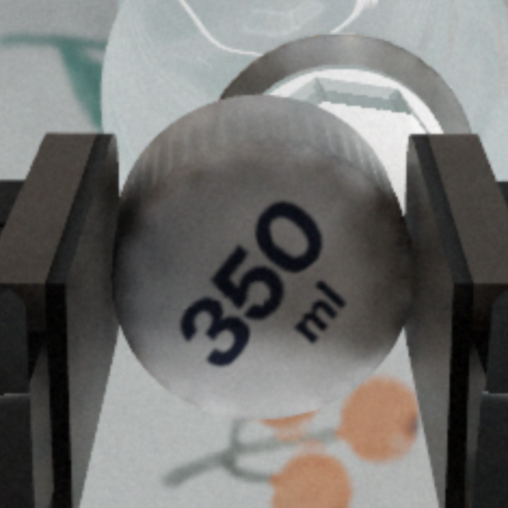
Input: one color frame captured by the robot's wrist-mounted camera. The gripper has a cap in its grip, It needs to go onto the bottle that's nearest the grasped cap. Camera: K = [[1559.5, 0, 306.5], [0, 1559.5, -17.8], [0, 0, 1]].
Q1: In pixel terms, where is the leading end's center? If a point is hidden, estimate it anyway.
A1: (257, 227)

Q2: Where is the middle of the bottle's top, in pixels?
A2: (349, 210)

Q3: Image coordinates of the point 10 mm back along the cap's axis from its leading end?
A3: (262, 268)

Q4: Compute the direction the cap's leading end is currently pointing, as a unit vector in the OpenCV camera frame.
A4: [-0.09, -0.25, 0.96]

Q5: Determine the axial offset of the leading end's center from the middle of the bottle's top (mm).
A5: 2 mm

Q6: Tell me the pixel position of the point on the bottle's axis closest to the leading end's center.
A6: (351, 216)

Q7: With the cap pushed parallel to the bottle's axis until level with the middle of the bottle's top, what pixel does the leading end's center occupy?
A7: (256, 222)

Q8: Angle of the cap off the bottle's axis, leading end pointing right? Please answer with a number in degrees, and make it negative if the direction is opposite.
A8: -0.1

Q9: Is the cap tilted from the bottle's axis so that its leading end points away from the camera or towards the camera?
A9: Towards

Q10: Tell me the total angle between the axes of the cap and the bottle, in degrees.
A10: 4.4°
